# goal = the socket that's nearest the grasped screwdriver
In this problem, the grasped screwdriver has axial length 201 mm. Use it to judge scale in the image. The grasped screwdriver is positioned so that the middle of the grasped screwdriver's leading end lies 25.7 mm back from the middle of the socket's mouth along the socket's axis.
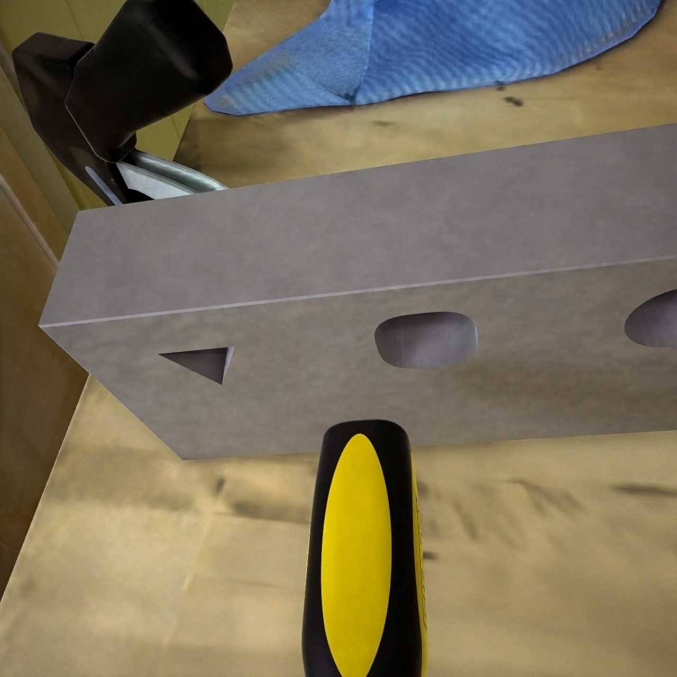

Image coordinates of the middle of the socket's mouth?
(426, 342)
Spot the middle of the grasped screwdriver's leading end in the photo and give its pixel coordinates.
(367, 433)
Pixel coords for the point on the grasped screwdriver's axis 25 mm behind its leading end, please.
(366, 524)
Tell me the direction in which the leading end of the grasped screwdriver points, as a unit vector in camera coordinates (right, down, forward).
[0.04, -0.79, 0.61]
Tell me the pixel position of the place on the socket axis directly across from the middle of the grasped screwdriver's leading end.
(431, 425)
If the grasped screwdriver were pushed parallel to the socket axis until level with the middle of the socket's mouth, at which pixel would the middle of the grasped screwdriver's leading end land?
(367, 352)
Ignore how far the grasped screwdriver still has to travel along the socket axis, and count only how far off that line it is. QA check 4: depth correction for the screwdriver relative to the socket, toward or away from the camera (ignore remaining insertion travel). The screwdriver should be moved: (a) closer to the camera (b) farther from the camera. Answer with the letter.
a
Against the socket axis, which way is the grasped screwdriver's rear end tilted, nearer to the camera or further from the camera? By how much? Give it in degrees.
4 deg nearer
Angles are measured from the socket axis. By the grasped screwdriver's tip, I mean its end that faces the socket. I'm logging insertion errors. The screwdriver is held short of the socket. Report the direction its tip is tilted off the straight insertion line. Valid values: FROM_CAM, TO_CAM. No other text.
FROM_CAM
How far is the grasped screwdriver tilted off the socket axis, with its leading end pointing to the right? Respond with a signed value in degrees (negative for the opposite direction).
0
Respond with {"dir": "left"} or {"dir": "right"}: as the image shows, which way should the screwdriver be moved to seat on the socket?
{"dir": "right"}
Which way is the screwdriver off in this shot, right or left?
It's off to the left.
